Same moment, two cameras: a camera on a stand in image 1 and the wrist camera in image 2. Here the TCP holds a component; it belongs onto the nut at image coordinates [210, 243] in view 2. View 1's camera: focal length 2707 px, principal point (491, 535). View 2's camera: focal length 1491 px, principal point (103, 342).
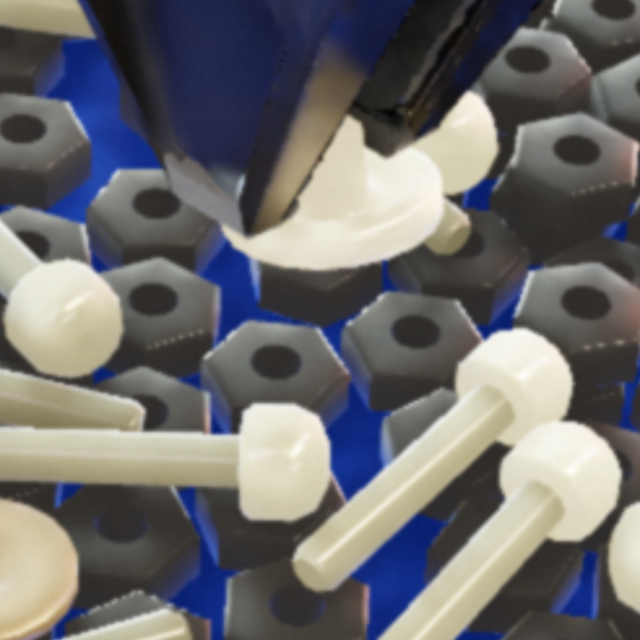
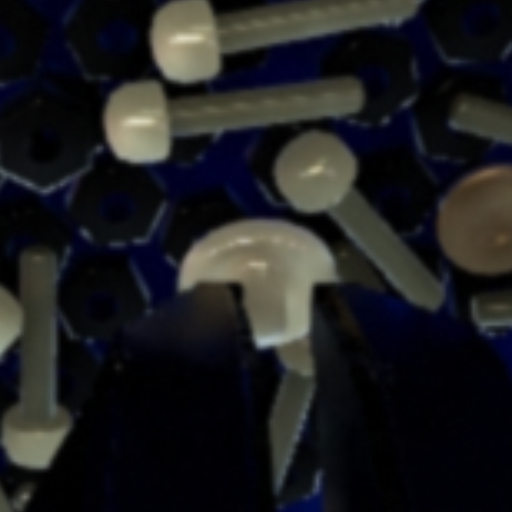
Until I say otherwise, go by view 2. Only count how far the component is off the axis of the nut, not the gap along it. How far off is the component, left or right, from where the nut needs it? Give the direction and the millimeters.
2.9 mm right

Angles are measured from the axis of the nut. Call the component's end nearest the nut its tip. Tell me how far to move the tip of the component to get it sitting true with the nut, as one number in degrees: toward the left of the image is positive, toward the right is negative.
6°

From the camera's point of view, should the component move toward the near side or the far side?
Toward the far side.

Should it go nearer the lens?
No

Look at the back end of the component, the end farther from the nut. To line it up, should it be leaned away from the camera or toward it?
Toward it

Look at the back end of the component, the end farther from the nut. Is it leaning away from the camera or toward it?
Away

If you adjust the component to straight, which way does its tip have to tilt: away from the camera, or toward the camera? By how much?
Away from the camera, 13 degrees
